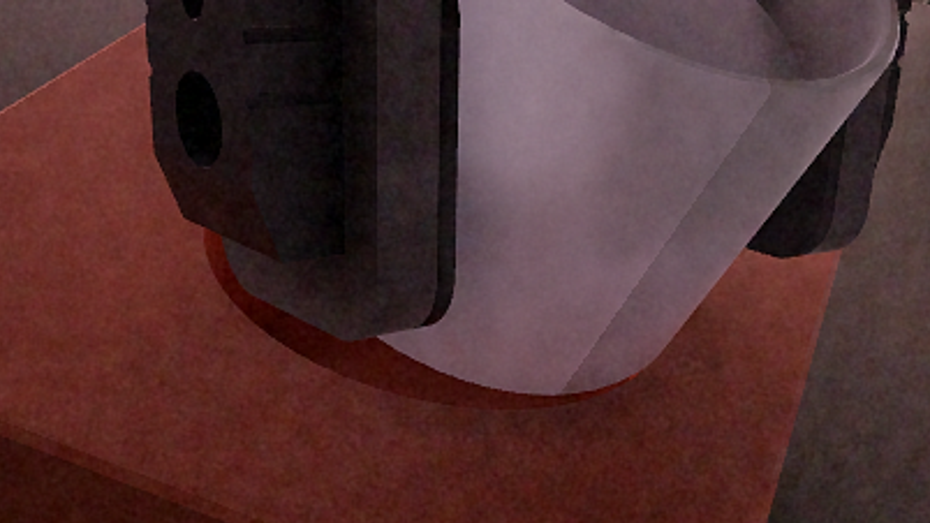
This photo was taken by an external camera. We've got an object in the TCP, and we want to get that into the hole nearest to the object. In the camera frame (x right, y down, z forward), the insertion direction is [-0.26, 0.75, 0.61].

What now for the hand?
Swing the object's top 10° left and 9° to the far side, pivoting on its bottom. Move the object 2.8 mm left and 2.4 mm to the far side. Then guide it straight in.
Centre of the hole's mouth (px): (443, 264)
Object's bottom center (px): (482, 233)
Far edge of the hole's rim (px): (469, 160)
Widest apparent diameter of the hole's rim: 473 px
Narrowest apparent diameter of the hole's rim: 243 px
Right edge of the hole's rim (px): (668, 321)
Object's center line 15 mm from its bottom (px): (544, 105)
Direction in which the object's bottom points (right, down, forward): [-0.41, 0.60, 0.69]
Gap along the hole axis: 5.6 mm
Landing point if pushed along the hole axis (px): (469, 284)
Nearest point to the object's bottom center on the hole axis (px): (455, 213)
